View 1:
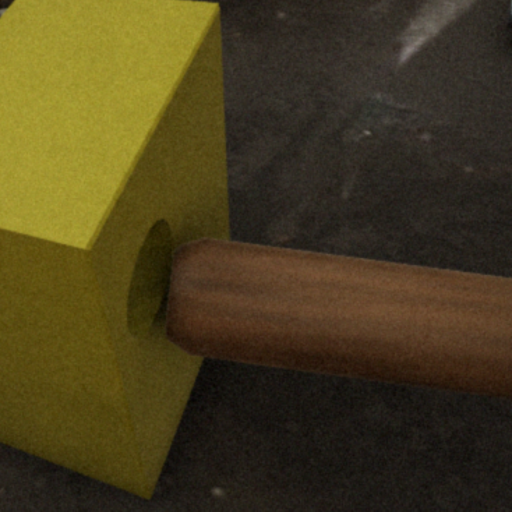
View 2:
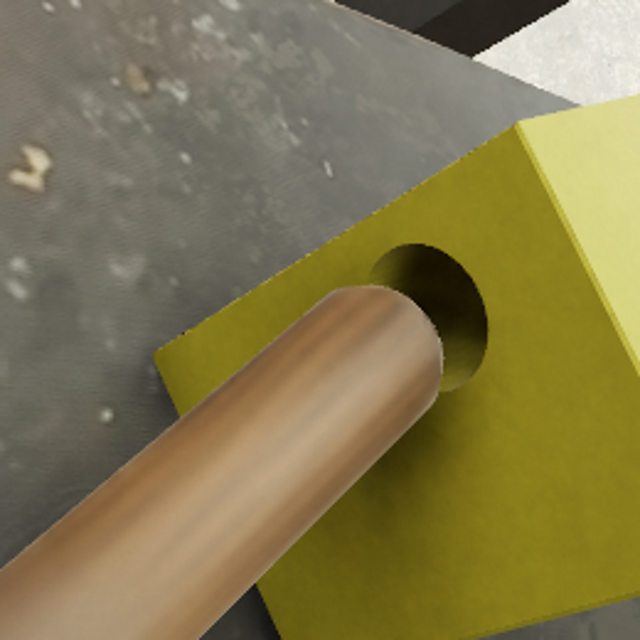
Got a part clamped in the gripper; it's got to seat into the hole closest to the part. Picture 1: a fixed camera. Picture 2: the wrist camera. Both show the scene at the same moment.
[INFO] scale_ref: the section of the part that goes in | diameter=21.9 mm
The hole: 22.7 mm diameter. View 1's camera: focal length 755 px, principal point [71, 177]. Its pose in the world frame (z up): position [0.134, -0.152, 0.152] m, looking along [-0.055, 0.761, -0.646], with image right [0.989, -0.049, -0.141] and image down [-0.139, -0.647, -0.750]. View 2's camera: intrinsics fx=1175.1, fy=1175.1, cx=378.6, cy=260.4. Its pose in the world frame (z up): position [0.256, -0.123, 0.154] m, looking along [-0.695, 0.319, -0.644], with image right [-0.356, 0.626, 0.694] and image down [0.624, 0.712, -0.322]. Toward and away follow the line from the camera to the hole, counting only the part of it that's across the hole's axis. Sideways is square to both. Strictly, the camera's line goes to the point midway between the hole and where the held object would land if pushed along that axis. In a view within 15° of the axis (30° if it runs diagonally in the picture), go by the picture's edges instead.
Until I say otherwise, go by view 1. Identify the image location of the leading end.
[169, 292]
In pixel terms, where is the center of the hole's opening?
[150, 278]
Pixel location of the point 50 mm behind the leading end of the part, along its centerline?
[448, 330]
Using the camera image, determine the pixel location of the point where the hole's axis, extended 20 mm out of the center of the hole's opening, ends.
[257, 306]
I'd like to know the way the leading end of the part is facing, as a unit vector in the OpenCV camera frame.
[-0.98, -0.12, 0.14]
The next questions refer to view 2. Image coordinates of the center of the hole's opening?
[423, 318]
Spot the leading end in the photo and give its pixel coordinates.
[396, 334]
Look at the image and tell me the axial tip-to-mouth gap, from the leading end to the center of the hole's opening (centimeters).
0.33 cm
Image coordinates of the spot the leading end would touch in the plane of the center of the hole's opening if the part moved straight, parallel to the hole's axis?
[409, 328]
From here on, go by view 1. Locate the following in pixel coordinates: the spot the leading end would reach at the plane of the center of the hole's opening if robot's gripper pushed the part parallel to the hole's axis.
[153, 287]
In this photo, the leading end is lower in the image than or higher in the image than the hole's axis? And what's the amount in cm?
Lower, 0.15 cm
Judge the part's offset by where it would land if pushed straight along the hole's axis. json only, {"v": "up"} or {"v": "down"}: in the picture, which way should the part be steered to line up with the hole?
{"v": "up"}
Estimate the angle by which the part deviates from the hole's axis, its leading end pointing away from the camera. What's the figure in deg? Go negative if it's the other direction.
-15
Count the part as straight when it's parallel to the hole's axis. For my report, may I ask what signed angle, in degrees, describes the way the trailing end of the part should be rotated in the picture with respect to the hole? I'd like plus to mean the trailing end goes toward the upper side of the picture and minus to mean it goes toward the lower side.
-7°
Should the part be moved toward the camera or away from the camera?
toward the camera
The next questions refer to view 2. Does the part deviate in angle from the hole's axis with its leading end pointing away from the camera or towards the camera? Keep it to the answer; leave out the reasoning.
Towards
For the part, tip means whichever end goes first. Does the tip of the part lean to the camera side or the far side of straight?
It leans to the camera side, by 8°.
